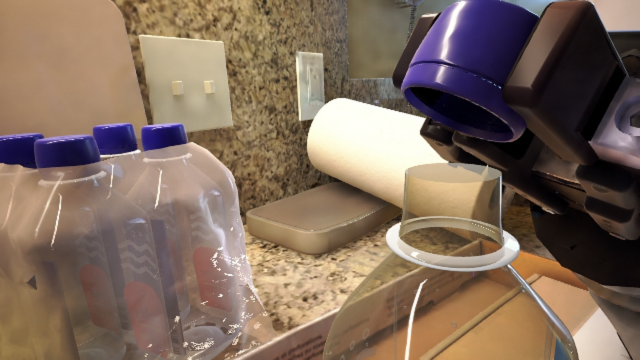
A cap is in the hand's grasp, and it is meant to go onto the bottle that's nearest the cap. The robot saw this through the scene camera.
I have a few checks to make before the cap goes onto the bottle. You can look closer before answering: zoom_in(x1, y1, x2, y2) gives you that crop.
zoom_in(370, 10, 610, 250)
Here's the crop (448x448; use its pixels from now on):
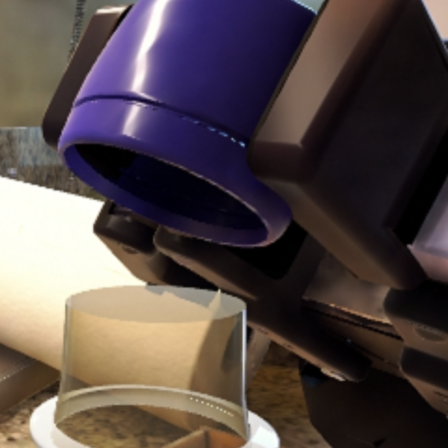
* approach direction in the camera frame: [0.05, 0.97, 0.24]

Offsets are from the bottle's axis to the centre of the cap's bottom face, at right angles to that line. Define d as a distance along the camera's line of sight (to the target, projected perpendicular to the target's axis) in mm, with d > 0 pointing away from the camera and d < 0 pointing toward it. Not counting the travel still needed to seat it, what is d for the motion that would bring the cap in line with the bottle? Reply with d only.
2.7

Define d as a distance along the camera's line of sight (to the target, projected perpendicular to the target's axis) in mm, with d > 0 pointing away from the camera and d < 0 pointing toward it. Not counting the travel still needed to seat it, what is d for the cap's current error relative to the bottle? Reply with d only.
-2.7
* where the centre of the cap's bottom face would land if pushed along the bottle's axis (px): (155,305)
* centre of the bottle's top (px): (152,301)

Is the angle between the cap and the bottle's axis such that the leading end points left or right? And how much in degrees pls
left, 24°

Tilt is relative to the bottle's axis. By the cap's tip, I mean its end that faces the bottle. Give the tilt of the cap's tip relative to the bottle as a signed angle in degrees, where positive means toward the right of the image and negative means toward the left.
-24°
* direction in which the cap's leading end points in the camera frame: [-0.46, 0.89, 0.05]

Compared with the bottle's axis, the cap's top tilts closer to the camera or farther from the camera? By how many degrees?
farther, 21°

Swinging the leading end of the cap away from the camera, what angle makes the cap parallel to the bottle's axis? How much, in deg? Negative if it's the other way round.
+21
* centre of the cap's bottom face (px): (160,196)
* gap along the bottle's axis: 14.4 mm
